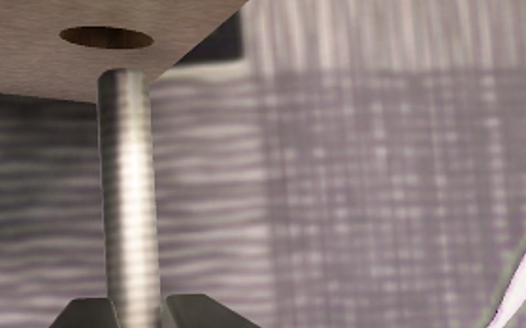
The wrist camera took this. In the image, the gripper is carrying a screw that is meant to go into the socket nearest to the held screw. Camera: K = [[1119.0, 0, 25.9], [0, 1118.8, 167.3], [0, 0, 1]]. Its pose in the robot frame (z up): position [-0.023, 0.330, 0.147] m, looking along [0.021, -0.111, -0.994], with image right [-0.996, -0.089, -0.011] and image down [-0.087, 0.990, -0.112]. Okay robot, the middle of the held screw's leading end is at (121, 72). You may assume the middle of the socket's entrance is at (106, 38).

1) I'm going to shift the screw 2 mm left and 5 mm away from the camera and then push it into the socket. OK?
Not yet. That move goes the wrong way. Tilt the screw's tail end 7 deg left, pivoting on its leading end. Move the screw 2 mm left and 5 mm toward the camera. Then slide it straight in.
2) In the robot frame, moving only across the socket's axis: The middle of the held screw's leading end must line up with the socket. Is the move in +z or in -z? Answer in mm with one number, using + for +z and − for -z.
+5
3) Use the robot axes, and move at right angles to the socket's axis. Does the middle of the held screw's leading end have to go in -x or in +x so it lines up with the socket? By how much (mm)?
+x, 2 mm
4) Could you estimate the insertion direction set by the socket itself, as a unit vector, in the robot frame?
[0.00, -1.00, 0.00]
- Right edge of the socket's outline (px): (154, 41)
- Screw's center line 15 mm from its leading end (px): (129, 213)
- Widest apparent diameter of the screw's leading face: 53 px
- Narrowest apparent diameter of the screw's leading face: 12 px
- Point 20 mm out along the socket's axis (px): (90, 234)
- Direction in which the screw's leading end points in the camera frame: [-0.04, -0.99, 0.14]
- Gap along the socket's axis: 2 mm
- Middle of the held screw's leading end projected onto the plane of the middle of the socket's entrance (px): (123, 50)
